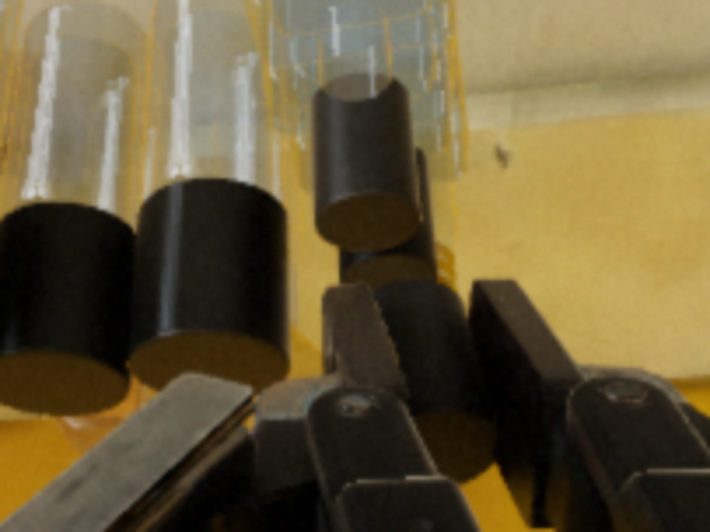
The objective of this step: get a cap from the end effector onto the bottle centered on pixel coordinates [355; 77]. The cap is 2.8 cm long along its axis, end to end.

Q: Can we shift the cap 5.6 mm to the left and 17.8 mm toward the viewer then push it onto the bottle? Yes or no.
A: No. Tilt the cap's back end 6° to the left and 16° away from the viewer, pivoting on its leading end. Then make that move, and guide it straight on.

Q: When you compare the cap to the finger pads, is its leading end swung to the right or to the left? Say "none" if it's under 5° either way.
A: none
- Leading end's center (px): (407, 321)
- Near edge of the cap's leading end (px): (402, 279)
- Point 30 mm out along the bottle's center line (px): (364, 224)
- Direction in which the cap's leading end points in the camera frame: [-0.01, -0.68, 0.74]
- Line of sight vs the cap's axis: 46°
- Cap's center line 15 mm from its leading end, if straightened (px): (413, 404)
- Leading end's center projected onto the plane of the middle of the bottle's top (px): (392, 138)
